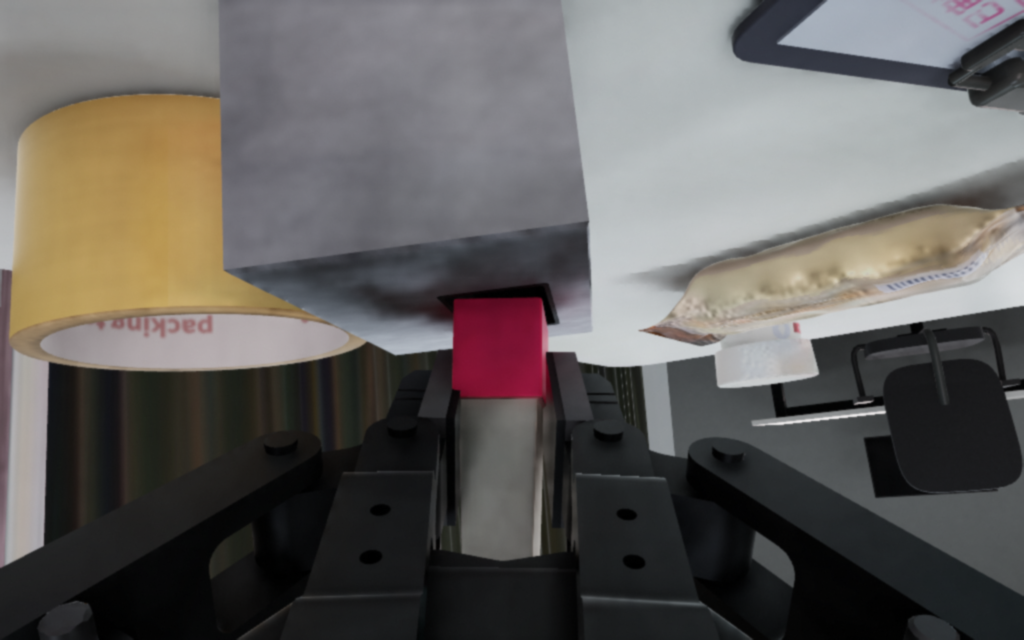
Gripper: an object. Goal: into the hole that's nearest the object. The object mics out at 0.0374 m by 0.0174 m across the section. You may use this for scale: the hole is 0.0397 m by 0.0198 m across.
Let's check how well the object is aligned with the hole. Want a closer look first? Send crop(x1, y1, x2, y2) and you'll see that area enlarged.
crop(270, 160, 750, 640)
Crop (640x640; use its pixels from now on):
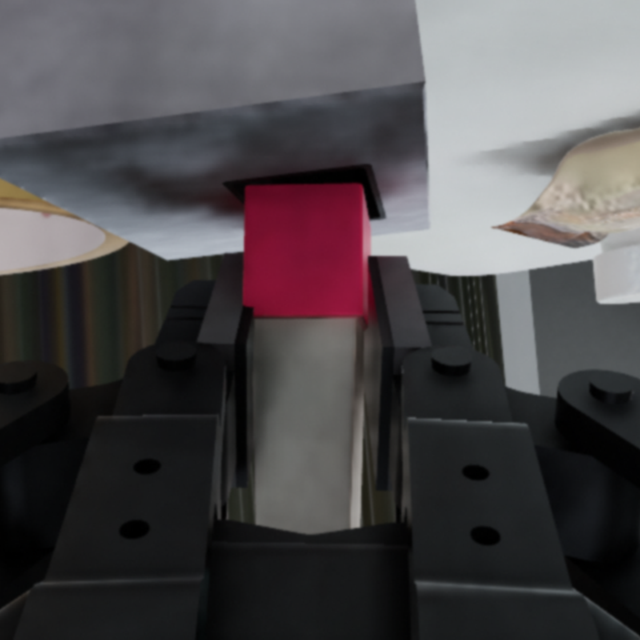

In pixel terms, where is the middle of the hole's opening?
(314, 202)

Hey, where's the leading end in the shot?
(314, 209)

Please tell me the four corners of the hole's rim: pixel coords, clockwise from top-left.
(230, 184), (364, 167), (380, 217), (276, 230)

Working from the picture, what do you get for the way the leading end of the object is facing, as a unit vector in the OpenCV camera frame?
[0.00, -0.98, 0.20]

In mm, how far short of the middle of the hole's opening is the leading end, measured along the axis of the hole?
1.2 mm

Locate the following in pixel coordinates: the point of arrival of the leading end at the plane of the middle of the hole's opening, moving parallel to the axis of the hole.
(314, 202)

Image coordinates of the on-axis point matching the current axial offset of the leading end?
(315, 209)

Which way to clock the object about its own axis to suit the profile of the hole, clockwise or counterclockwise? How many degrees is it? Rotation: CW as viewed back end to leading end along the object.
2° counterclockwise

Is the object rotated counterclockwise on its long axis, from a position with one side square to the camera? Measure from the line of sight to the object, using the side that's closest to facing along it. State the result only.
yes

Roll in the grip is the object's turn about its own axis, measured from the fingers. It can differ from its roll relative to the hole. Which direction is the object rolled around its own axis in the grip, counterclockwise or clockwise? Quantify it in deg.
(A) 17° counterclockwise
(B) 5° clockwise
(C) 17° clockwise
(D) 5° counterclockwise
D

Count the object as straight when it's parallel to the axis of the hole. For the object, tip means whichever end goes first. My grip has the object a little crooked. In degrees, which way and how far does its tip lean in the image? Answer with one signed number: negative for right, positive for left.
-6°

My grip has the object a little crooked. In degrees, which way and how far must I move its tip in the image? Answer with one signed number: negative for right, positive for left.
6°

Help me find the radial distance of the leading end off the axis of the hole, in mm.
0.2
